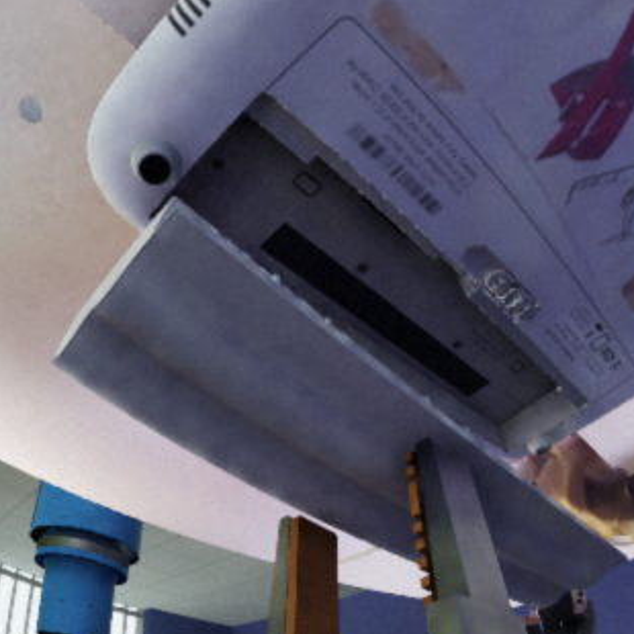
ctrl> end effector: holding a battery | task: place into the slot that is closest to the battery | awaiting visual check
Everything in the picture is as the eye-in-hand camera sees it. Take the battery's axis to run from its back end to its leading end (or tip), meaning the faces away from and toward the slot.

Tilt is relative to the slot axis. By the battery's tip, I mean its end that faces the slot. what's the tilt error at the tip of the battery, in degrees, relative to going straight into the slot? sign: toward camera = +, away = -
-8°

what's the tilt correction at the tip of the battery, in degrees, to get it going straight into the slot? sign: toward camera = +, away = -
+8°

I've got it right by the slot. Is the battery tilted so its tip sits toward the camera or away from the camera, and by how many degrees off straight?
Tip away from the camera, 8°

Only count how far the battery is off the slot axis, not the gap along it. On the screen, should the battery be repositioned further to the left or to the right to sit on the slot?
It should be repositioned further to the right.
